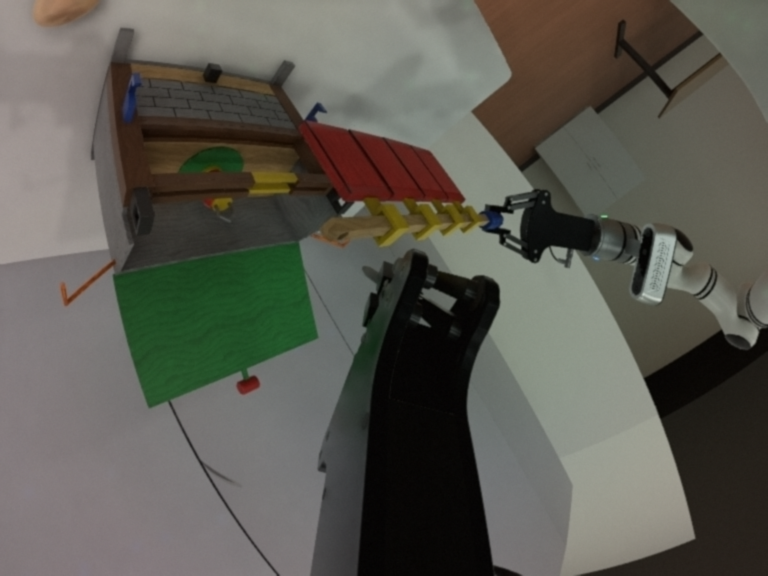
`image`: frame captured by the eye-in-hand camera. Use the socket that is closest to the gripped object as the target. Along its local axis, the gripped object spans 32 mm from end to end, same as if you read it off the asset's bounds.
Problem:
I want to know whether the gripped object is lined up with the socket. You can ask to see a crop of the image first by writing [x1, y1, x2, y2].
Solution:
[300, 190, 400, 290]
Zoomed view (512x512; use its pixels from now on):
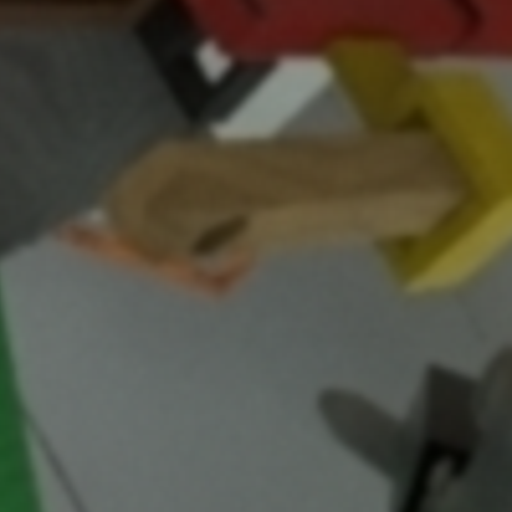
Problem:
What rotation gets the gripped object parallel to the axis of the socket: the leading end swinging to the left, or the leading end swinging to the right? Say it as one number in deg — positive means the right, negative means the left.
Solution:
19
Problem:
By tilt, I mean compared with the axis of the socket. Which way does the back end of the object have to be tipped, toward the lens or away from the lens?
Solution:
Away from the lens
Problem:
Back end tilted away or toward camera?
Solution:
toward
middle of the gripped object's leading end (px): (322, 396)
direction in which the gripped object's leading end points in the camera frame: [-0.72, -0.54, 0.43]
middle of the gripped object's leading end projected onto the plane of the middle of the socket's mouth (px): (220, 227)
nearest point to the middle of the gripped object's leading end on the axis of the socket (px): (321, 402)
